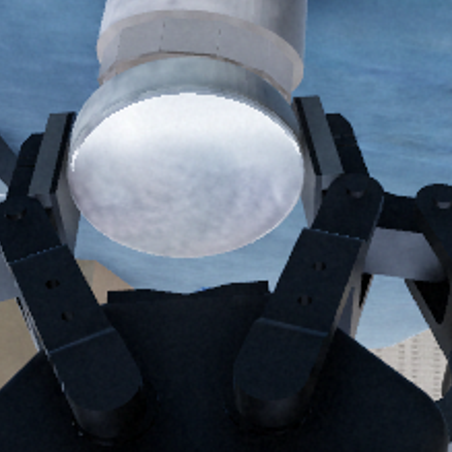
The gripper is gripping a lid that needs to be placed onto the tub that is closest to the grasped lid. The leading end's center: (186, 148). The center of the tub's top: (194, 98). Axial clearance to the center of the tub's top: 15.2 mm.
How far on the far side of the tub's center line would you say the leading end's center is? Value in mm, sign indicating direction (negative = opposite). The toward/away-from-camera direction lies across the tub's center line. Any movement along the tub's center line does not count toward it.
-2.3

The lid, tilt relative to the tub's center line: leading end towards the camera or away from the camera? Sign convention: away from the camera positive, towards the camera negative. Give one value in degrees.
27

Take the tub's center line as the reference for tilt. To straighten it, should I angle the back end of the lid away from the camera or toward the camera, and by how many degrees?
Away from the camera, 27 degrees

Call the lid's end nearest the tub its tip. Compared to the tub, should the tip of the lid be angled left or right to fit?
Right.

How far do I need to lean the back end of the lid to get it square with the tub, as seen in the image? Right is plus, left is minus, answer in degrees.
-6°
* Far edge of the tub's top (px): (189, 135)
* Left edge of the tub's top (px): (97, 85)
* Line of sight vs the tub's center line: 65 degrees
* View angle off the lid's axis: 42 degrees
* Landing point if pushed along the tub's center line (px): (193, 94)
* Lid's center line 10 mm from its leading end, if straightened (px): (181, 185)
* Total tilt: 27 degrees
